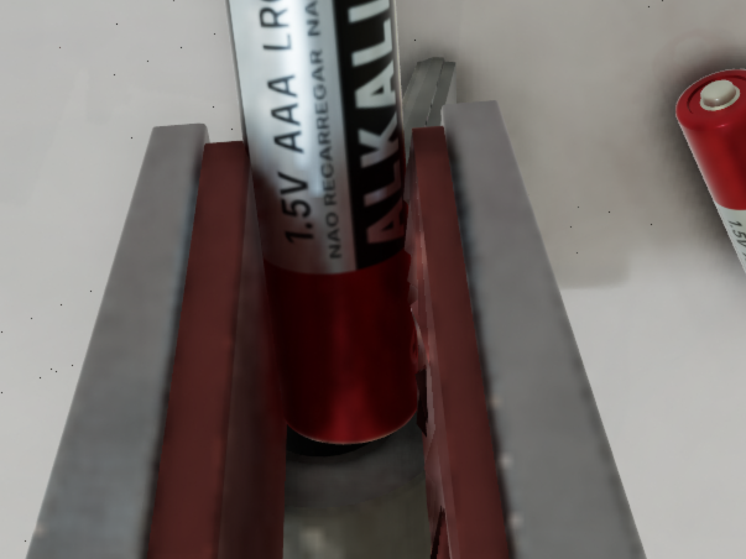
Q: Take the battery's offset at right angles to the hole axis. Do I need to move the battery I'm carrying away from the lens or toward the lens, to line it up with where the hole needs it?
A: I need to move it away from the lens.

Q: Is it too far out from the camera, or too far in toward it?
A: Too far in toward the camera, 4.6 mm.

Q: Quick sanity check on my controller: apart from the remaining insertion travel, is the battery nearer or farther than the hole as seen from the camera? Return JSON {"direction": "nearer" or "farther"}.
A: {"direction": "nearer"}

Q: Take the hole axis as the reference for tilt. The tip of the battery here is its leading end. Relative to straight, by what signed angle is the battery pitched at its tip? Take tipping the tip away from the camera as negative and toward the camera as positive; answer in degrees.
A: +10°

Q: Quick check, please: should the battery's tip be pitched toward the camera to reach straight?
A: No

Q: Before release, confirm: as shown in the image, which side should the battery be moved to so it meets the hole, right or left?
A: Left

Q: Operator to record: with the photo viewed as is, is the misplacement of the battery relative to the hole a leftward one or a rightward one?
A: Rightward

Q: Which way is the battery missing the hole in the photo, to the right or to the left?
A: It's missing it to the right.
